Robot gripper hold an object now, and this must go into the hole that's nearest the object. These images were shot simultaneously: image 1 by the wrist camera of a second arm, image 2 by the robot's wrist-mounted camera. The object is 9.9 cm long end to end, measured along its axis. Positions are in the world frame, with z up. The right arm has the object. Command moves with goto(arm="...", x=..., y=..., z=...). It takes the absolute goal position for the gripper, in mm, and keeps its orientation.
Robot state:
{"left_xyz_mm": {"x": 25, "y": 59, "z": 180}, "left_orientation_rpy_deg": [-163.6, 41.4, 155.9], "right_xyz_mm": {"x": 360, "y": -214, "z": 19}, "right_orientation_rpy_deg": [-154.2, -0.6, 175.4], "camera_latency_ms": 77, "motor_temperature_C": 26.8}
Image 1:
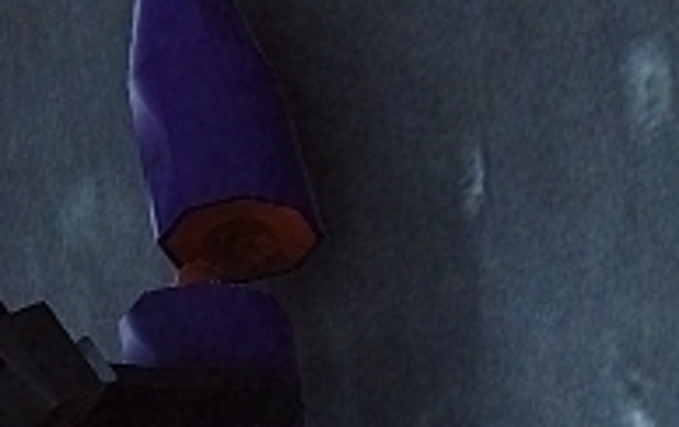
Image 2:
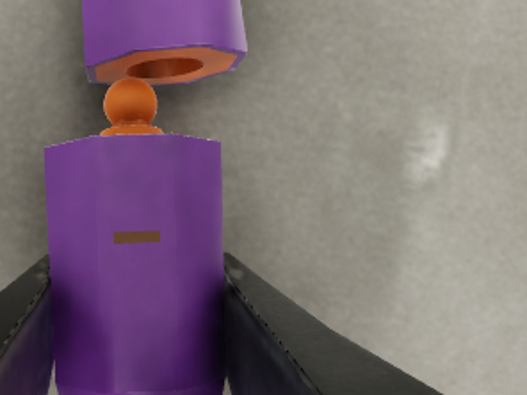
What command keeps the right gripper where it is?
goto(arm="right", x=360, y=-214, z=19)
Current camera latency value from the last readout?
77 ms
